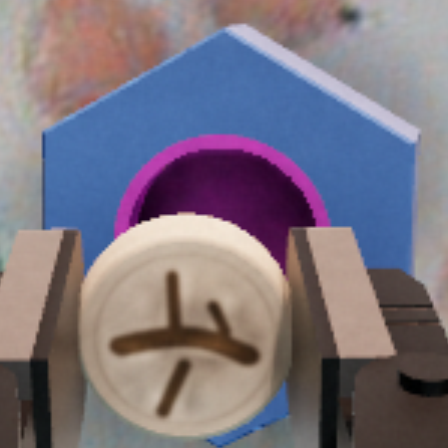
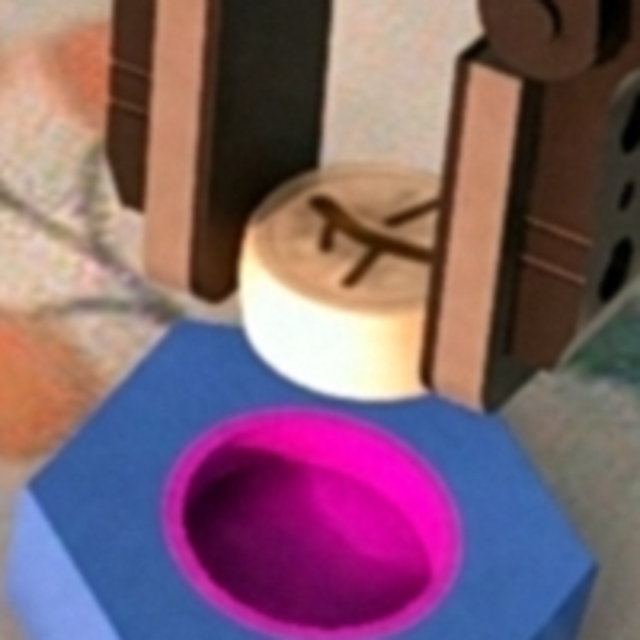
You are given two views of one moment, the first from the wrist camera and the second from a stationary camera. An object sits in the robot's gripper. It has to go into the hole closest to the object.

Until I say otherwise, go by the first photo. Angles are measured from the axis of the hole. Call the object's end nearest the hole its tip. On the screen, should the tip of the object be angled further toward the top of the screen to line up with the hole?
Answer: No

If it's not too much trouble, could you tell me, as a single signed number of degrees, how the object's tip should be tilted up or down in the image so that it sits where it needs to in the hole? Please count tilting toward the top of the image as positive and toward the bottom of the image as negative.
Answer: -5°

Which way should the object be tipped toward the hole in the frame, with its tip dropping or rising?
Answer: dropping

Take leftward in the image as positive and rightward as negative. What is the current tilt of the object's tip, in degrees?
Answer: 11°

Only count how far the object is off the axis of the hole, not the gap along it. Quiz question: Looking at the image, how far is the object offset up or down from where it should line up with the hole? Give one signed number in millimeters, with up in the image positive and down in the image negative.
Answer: -3.5 mm

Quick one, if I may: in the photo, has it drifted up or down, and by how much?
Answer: Down, 3.5 mm

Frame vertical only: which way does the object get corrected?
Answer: Toward the top
